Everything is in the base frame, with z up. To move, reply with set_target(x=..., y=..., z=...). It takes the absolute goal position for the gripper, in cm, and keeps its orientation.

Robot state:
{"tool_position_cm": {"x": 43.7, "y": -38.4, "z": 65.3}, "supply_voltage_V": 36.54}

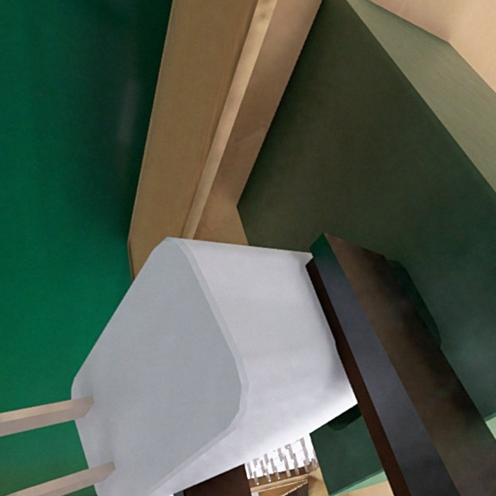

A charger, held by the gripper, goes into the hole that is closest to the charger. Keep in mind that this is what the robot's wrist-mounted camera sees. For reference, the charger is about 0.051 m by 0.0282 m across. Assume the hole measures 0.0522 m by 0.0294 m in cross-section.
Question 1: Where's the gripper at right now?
{"x": 43.7, "y": -38.4, "z": 65.3}
